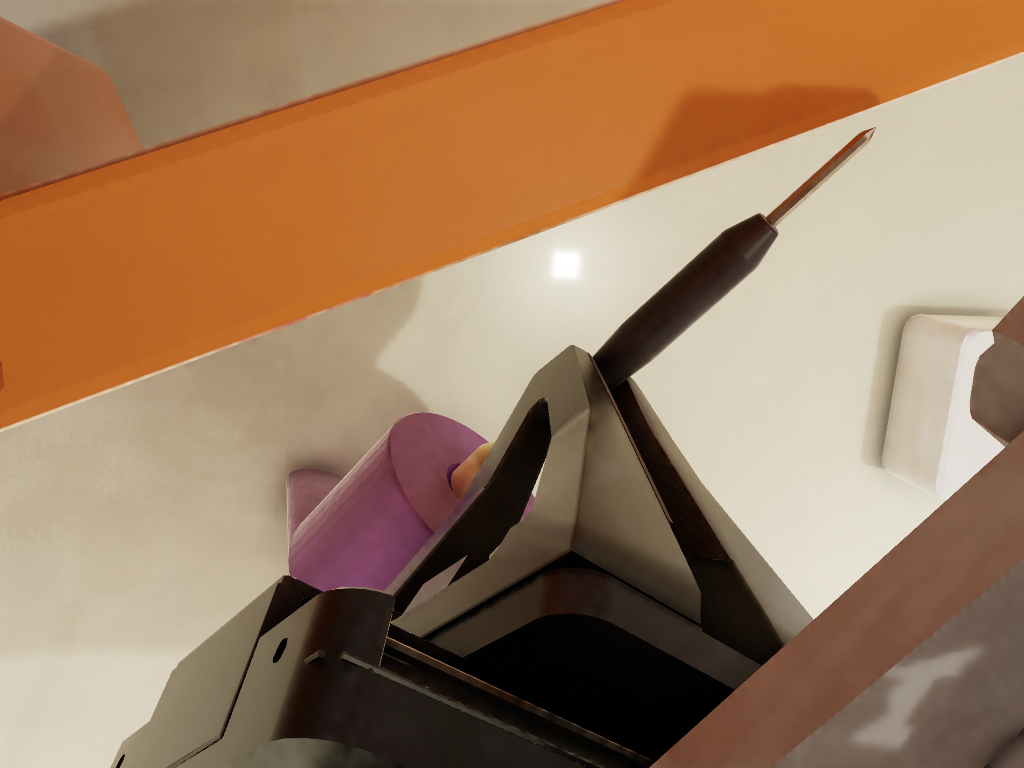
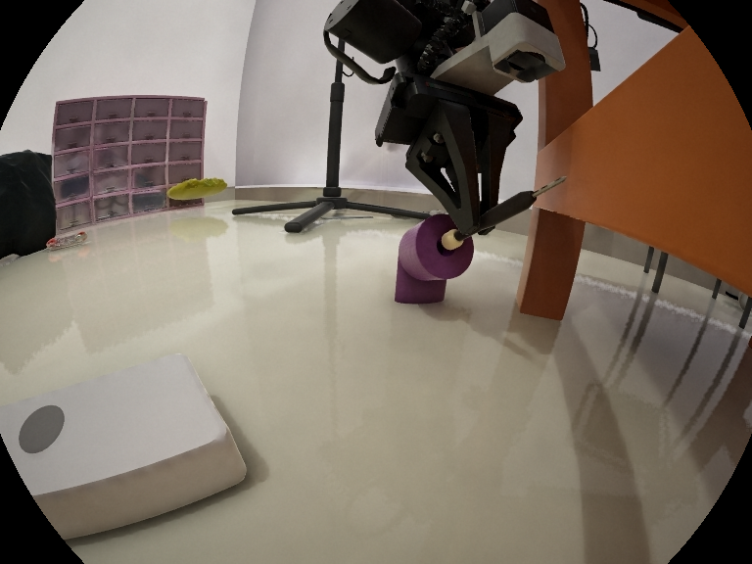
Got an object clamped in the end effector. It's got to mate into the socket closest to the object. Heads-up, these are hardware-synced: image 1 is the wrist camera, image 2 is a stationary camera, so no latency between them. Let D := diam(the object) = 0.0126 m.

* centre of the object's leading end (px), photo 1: (469, 493)
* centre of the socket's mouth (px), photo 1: (473, 489)
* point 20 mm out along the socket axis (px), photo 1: (528, 437)
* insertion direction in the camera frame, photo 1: [-0.65, 0.65, 0.39]
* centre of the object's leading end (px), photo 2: (448, 242)
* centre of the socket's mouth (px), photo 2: (446, 245)
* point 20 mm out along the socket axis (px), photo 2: (459, 241)
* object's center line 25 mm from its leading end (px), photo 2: (465, 232)
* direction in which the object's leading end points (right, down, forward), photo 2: [-0.24, 0.13, 0.96]
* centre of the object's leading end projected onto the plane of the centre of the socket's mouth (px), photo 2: (447, 242)
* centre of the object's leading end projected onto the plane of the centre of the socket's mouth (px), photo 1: (468, 494)

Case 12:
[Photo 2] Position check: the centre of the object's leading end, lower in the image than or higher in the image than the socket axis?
higher

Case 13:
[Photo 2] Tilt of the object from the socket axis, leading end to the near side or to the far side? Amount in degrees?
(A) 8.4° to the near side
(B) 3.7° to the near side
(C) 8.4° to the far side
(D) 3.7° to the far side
B

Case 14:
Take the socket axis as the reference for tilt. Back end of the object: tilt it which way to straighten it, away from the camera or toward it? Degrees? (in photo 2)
Toward the camera, 3.7°

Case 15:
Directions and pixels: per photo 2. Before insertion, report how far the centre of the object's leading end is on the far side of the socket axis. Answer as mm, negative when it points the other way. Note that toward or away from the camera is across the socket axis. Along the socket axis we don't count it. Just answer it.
2

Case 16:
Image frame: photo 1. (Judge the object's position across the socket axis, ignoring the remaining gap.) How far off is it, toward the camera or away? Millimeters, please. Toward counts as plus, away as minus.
+3 mm

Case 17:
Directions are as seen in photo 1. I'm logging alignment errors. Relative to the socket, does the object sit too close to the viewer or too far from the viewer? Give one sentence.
It sits too close to the viewer.

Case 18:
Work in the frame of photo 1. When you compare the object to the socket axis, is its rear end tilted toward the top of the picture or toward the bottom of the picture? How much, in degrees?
down, 1.3°

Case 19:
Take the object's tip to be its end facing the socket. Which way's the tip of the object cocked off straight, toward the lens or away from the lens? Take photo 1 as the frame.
Away

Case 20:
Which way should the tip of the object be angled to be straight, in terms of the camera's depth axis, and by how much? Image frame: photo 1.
Toward the camera, 6.3°
